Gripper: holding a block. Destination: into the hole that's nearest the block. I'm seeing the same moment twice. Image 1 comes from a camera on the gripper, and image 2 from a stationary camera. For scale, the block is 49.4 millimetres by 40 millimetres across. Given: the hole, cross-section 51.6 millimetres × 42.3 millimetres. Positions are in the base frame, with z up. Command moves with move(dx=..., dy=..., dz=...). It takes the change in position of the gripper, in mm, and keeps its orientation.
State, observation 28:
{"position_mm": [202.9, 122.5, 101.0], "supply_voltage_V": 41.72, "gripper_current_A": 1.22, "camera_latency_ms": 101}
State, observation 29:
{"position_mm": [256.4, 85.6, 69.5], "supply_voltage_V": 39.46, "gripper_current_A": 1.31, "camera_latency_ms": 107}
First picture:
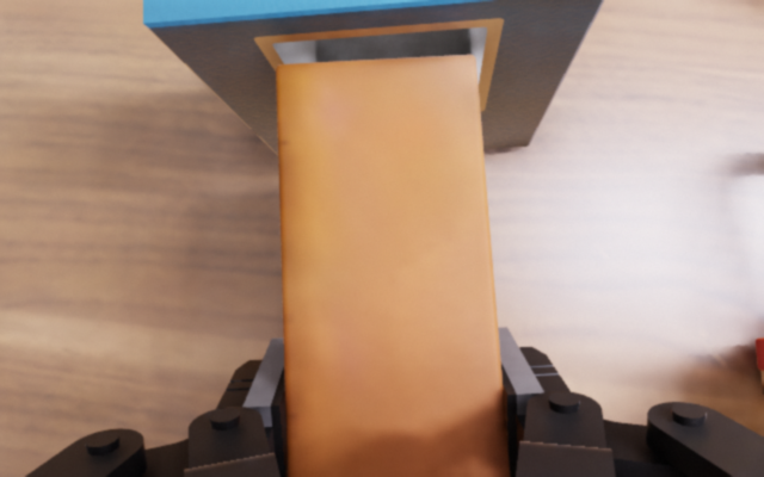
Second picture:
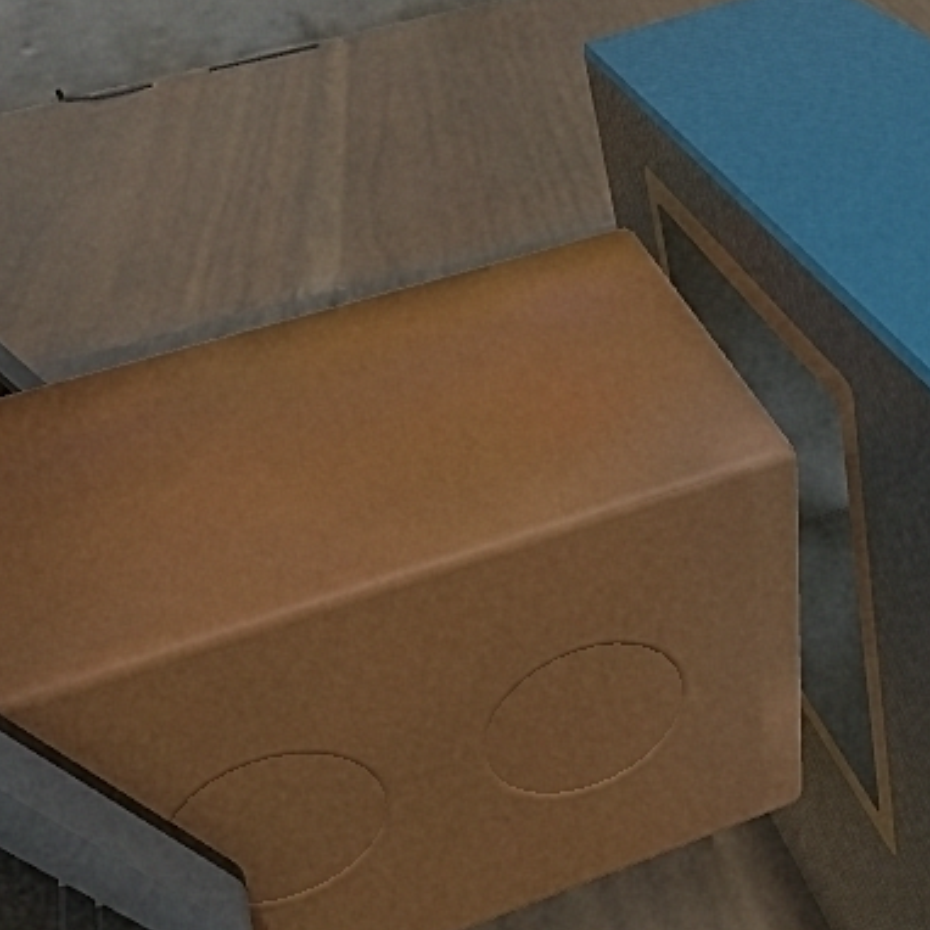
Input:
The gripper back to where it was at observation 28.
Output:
move(dx=-53.5, dy=36.9, dz=31.5)
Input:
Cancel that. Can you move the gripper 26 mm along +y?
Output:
move(dx=0.0, dy=26.0, dz=0.0)
